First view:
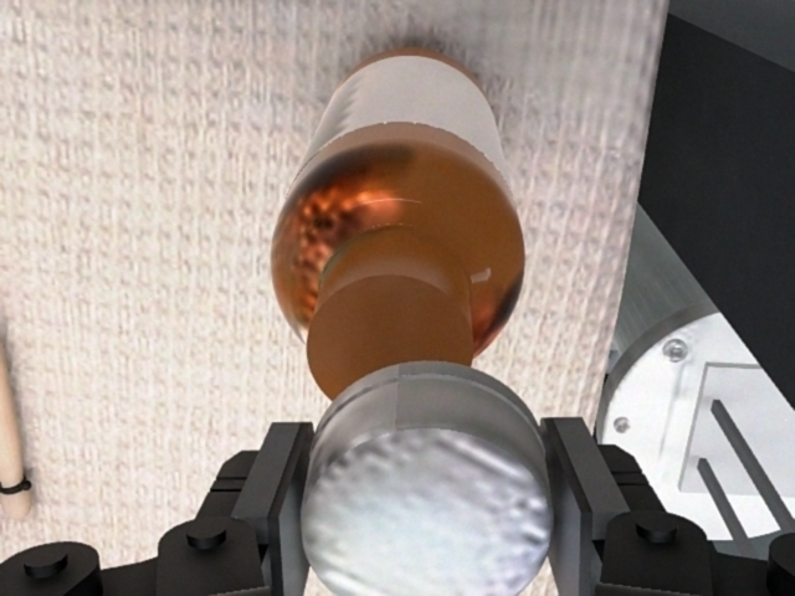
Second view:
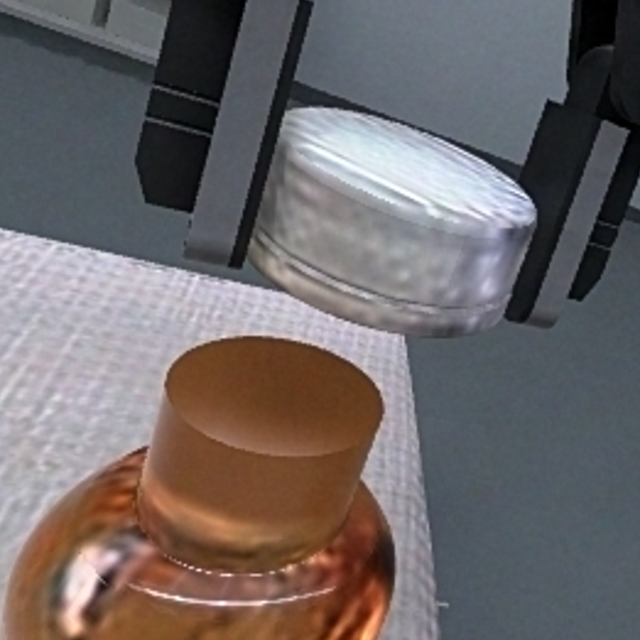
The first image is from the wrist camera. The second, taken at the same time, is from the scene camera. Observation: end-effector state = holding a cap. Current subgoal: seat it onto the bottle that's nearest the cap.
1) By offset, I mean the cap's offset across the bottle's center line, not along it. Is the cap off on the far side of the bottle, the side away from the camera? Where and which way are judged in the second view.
No
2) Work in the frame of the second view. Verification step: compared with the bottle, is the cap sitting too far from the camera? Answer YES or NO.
NO
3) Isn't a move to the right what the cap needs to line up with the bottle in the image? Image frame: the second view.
No
